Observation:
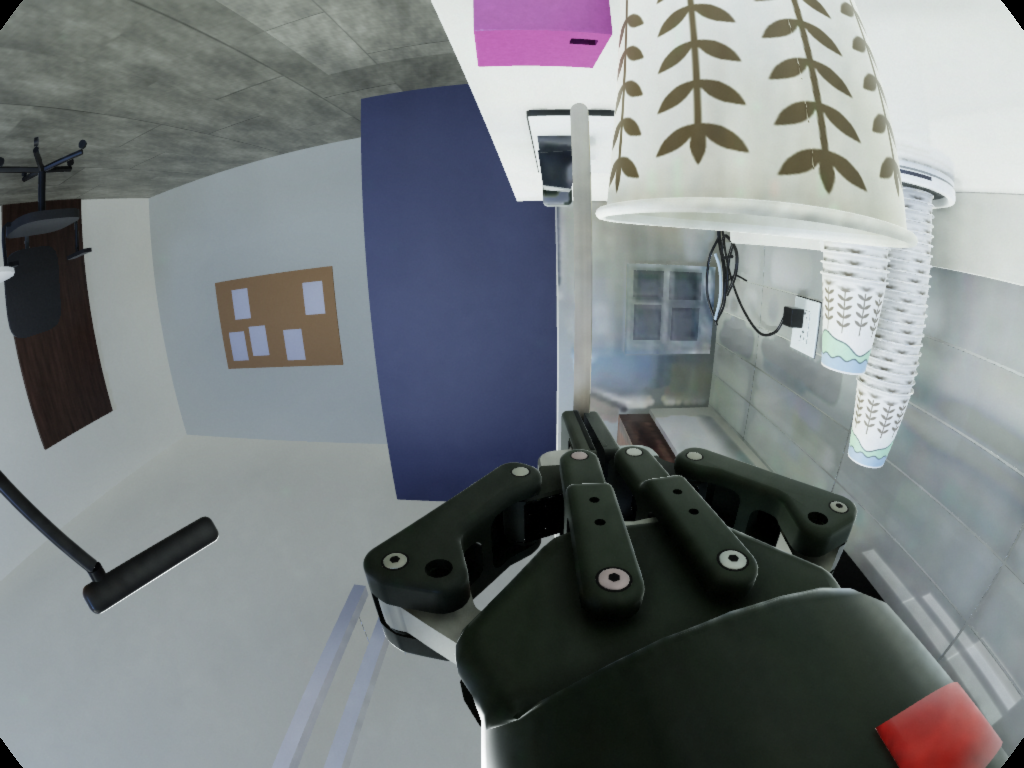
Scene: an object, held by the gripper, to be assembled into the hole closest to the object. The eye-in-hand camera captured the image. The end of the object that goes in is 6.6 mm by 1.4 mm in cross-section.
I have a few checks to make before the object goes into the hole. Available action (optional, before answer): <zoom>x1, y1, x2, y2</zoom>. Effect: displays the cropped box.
<zoom>460, 20, 650, 210</zoom>
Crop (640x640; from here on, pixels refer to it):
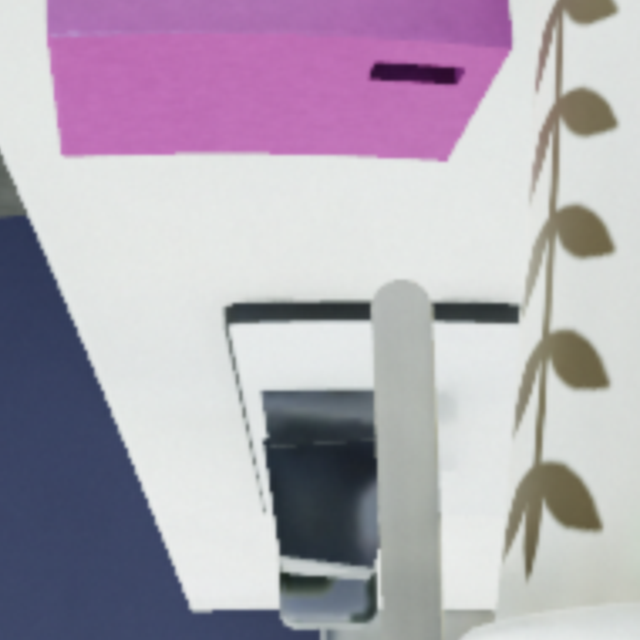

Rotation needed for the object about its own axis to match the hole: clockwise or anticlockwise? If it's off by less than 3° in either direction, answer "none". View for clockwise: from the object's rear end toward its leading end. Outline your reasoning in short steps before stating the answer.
Across its leading end, its midline runs from [375, 282] to [425, 278]
Matched to the hole, that would run from [374, 279] to [425, 281]
So it's rolled about 26° anticlockwise
Answer: Clockwise

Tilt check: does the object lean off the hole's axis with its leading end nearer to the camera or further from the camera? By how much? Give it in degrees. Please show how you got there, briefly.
If it were straight, the object would be seen about 71° from end-on
It's seen about 72° from end-on
Its rear end leans 72 - 71 = 1° further from the camera, so its leading end points nearer to the camera
Answer: Nearer, 1°

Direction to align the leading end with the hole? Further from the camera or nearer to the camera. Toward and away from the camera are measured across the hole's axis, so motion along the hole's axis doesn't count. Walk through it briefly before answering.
Leading end at [400, 280], hole at [416, 73]
Gap along the axis ≈ 25.5 mm
Pushed straight in, it lands at [388, 81]
Its miss has a component of 7.2 px further from the camera
Scale that way ≈ 3.7 px/mm
Offset = 7.2 / 3.7 = 1.9 mm
Answer: Nearer

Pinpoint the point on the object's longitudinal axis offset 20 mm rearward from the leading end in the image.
[407, 451]

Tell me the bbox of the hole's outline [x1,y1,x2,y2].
[367, 61, 467, 85]

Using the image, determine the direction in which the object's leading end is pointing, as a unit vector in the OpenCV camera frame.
[-0.03, -0.94, -0.33]

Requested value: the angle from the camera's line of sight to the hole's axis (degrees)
63°

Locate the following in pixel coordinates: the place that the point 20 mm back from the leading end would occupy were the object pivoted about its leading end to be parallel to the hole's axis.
[407, 451]

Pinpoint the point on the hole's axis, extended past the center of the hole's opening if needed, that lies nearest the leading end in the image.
[429, 274]
